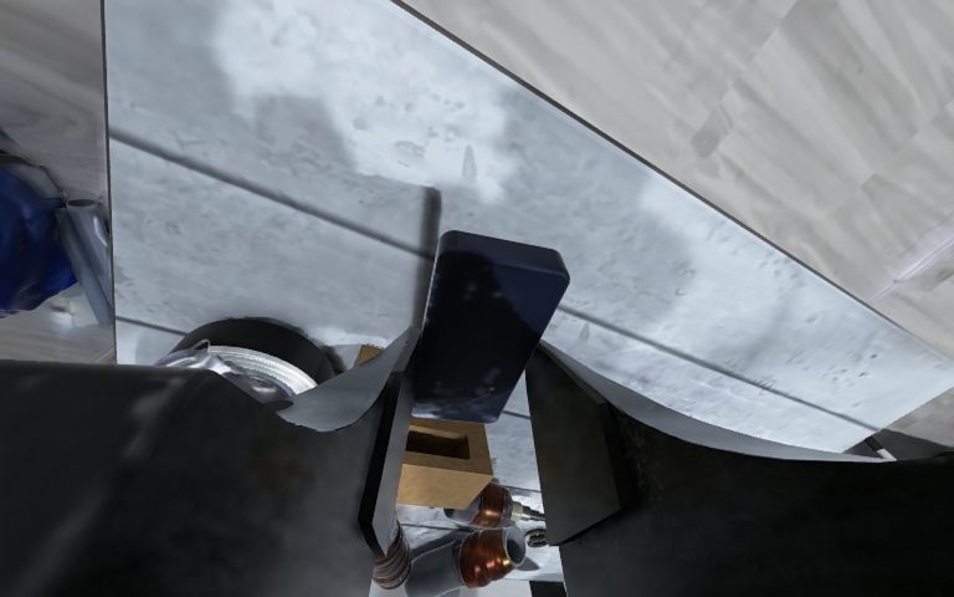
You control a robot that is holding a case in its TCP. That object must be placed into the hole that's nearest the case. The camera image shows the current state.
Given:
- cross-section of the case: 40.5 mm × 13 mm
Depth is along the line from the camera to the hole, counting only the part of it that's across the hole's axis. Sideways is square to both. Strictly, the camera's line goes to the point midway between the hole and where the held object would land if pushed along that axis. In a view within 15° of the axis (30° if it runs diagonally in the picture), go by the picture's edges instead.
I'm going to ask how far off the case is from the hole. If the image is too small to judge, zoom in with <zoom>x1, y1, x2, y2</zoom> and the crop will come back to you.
<zoom>340, 200, 650, 510</zoom>
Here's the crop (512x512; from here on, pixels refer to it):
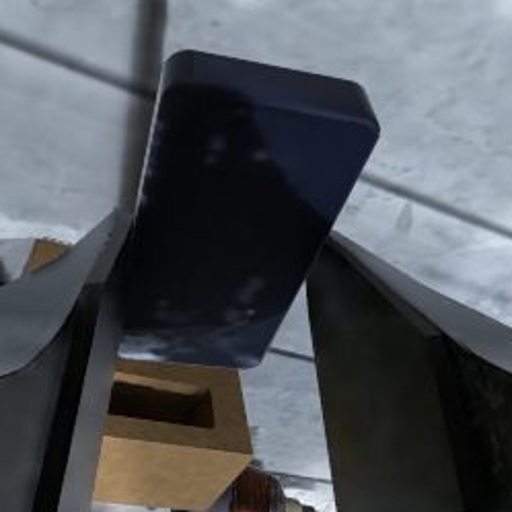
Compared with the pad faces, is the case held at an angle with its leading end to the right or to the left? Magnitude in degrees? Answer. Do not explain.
5 degrees left
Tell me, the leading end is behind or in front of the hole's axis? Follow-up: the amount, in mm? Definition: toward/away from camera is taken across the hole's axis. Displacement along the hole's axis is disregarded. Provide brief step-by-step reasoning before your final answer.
Leading end at (185, 344), hole at (150, 398)
Gap along the axis ≈ 24.8 mm
Pushed straight in, it lands at (150, 396)
Its miss has a component of 1.4 px away from the viewer
Scale that way ≈ 2.83 px/mm
Offset = 1.4 / 2.83 = 0.5 mm
Answer: 0.5 mm behind
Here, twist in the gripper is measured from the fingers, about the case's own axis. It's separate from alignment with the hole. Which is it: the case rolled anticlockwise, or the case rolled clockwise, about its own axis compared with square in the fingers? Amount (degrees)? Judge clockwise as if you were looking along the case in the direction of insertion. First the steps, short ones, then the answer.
Across its leading end, its midline runs from (116, 337) to (251, 351)
Square in the fingers, that would run from (116, 336) to (251, 352)
So it's rolled about 1° anticlockwise
Answer: 1 degree anticlockwise
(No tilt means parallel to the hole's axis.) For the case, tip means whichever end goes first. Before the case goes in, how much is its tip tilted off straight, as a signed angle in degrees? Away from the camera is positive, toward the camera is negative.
+13°
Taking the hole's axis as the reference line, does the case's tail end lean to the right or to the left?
Left
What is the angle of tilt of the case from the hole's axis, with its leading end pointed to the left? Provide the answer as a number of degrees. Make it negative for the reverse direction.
-8
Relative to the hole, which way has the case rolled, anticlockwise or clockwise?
Clockwise
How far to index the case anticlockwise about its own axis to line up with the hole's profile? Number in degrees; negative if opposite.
+4
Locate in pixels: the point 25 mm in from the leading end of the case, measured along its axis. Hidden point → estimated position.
(204, 289)
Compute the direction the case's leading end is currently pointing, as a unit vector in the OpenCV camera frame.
[-0.24, 0.75, 0.62]
